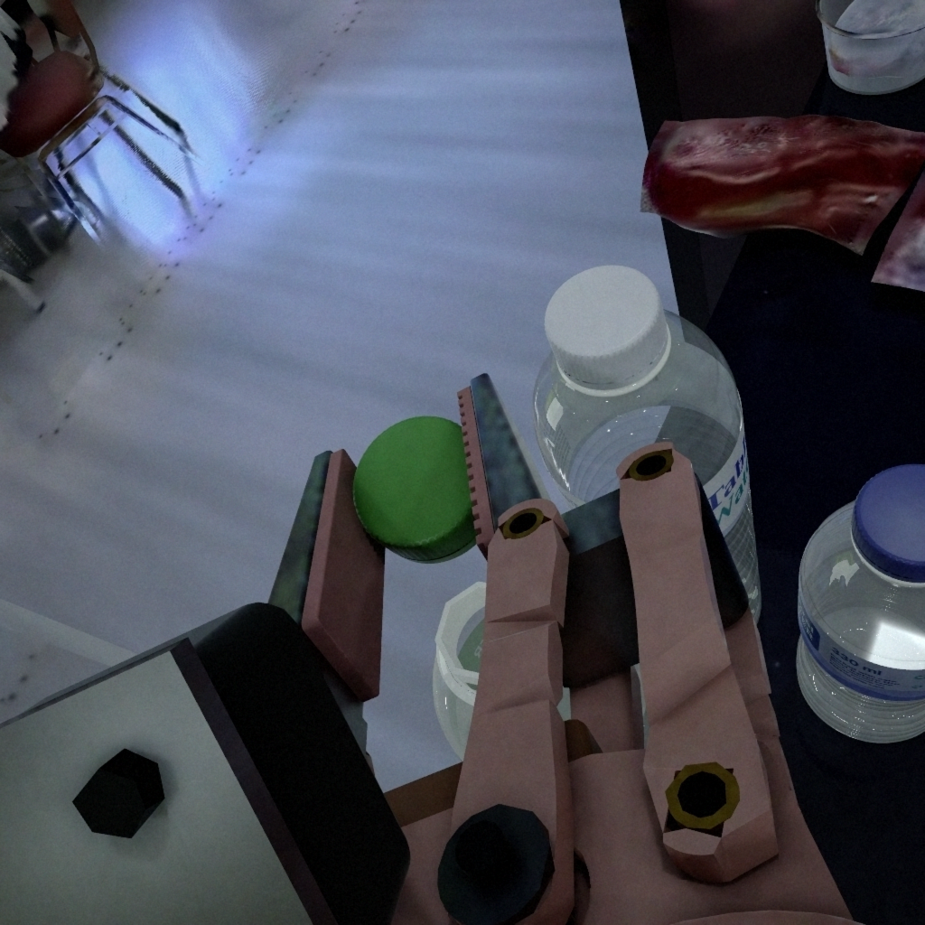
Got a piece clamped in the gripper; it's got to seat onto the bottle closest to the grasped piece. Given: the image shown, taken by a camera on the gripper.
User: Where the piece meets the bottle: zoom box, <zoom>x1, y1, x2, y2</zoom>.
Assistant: <zoom>330, 430, 680, 780</zoom>
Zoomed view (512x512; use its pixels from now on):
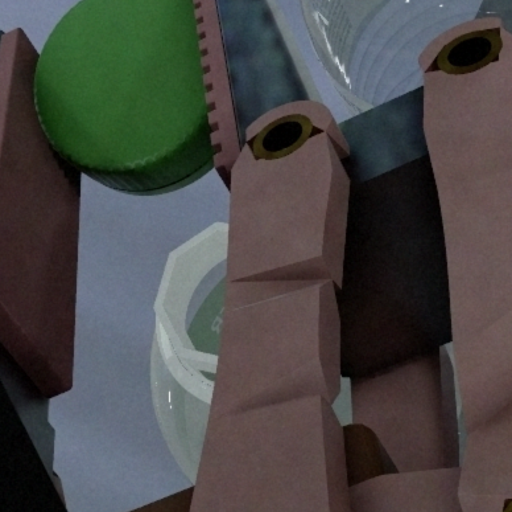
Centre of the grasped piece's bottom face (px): (154, 98)
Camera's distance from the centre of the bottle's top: 18.6 cm
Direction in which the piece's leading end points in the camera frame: [0.34, 0.36, 0.87]
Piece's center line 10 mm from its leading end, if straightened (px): (128, 66)
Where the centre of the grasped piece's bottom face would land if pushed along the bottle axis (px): (219, 174)

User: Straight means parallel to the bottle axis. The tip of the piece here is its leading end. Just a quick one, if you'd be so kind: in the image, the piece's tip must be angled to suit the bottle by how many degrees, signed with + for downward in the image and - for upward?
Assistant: +7°

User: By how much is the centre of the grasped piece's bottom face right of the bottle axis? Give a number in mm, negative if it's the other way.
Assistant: -0.6

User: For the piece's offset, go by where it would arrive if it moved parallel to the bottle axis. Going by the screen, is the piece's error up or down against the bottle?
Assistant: The error is up on the screen.
